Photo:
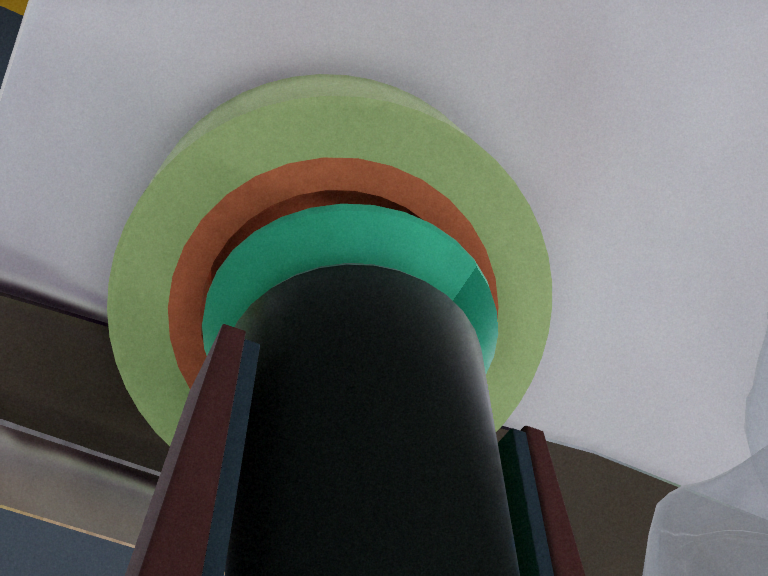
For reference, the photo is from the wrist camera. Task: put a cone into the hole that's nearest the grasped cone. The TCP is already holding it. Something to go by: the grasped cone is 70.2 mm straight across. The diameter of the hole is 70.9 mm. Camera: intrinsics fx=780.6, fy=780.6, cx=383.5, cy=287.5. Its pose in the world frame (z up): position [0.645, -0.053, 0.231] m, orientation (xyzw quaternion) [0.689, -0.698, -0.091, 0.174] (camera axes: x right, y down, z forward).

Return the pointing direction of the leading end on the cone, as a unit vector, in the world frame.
[0.23, -0.07, -0.97]

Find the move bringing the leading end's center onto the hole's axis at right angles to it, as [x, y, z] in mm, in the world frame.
[-4.9, 2.3, 0.0]

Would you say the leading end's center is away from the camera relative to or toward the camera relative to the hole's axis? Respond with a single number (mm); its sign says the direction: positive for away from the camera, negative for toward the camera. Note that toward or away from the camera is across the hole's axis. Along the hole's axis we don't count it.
-4.5

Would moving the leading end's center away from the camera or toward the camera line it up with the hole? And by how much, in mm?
4.5 mm away

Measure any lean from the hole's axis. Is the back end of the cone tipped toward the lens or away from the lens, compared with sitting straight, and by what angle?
Away from the lens, 12.8°

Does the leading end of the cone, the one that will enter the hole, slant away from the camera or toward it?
toward

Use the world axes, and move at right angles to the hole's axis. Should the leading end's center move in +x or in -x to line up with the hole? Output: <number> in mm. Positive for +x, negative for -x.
-4.9

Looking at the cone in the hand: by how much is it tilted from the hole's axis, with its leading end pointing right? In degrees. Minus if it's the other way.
5.6

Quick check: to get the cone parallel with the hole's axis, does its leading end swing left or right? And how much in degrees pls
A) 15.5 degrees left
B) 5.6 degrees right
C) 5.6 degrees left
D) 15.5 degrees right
C
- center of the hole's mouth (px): [337, 322]
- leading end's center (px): [351, 333]
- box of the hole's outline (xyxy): [200, 190, 468, 438]
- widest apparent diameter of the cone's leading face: 291 px
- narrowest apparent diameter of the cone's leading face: 232 px
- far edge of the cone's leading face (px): [371, 436]
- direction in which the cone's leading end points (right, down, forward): [-0.05, -0.57, 0.82]
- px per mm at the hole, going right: 3.8
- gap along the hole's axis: 17.5 mm
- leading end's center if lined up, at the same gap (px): [341, 352]
